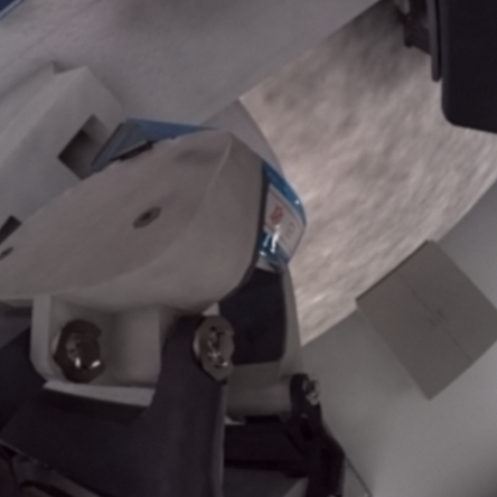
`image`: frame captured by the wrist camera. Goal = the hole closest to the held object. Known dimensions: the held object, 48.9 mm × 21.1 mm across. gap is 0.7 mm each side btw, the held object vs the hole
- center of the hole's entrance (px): (117, 176)
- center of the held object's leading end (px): (151, 183)
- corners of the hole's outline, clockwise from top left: (93, 112), (168, 190), (140, 231), (56, 157)
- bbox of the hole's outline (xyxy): [56, 112, 168, 231]
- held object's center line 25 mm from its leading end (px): (195, 195)
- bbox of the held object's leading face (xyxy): [88, 121, 204, 235]
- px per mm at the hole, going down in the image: 2.4
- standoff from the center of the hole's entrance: 25 mm
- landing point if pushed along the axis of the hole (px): (116, 174)

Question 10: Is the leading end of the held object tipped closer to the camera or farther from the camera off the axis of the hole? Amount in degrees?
4° farther

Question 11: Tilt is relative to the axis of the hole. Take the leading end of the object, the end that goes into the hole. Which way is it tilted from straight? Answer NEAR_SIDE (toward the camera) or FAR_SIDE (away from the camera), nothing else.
FAR_SIDE

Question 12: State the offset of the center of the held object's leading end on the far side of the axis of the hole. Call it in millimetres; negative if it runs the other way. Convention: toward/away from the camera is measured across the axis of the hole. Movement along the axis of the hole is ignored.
0

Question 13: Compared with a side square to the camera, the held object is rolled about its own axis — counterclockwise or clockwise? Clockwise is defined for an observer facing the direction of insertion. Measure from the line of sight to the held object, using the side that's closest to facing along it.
clockwise

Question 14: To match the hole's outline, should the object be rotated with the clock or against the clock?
with

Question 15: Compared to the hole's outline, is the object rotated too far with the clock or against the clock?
against
